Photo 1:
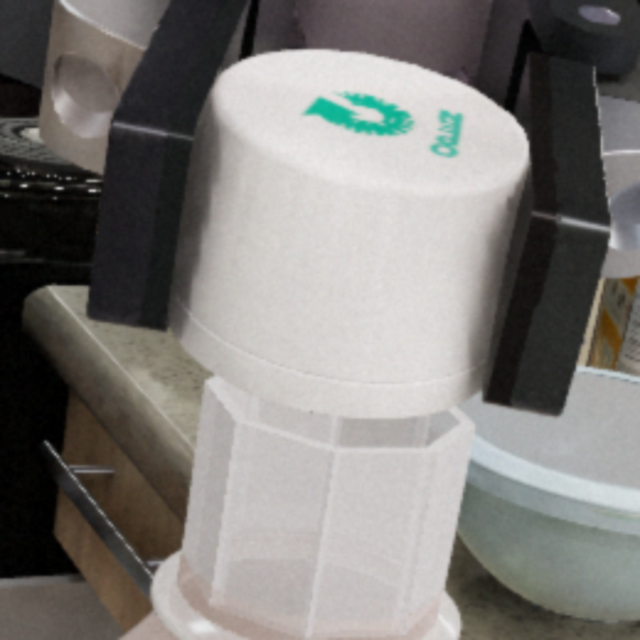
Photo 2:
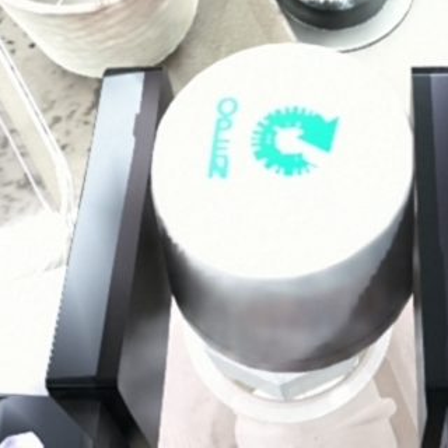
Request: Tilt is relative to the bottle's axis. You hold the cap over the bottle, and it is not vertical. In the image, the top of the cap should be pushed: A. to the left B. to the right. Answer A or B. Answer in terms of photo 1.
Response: A

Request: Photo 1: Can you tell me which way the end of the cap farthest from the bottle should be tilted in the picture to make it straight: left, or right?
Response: Left

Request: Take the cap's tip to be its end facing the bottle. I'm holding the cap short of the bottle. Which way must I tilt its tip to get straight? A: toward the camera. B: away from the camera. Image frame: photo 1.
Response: A

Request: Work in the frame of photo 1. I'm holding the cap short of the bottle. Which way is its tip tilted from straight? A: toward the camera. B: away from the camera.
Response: B

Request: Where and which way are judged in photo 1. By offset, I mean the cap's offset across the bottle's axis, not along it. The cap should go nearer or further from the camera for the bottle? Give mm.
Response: Further, 2.1 mm.

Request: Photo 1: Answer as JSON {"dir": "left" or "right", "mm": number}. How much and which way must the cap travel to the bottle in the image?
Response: {"dir": "right", "mm": 1.9}

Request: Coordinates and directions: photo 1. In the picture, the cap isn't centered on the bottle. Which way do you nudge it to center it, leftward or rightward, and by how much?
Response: Rightward, 1.9 mm

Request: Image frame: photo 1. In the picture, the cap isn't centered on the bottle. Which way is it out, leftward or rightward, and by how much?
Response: Leftward, 1.9 mm
